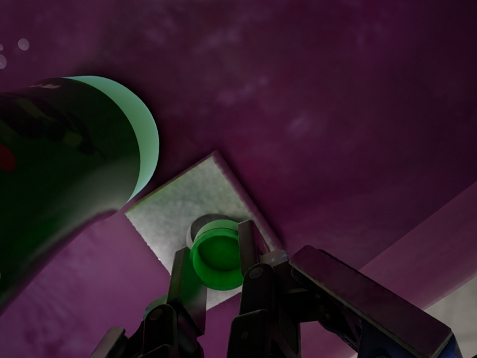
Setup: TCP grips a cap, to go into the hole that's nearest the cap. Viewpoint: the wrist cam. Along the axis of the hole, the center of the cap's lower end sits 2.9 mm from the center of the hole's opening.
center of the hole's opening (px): (216, 241)
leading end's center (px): (224, 245)
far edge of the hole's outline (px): (207, 267)
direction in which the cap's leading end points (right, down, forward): [0.05, -0.29, 0.96]
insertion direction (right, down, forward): [0.10, -0.27, 0.96]
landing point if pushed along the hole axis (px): (225, 243)
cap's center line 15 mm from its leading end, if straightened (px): (219, 259)

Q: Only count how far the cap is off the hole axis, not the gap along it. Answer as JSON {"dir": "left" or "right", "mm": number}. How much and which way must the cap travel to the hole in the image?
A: {"dir": "left", "mm": 4.4}

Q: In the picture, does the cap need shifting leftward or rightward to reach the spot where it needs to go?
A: It needs shifting leftward.

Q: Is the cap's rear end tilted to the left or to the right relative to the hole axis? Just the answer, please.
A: right

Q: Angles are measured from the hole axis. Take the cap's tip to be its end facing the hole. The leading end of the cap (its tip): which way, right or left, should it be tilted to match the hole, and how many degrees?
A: Right, 3°
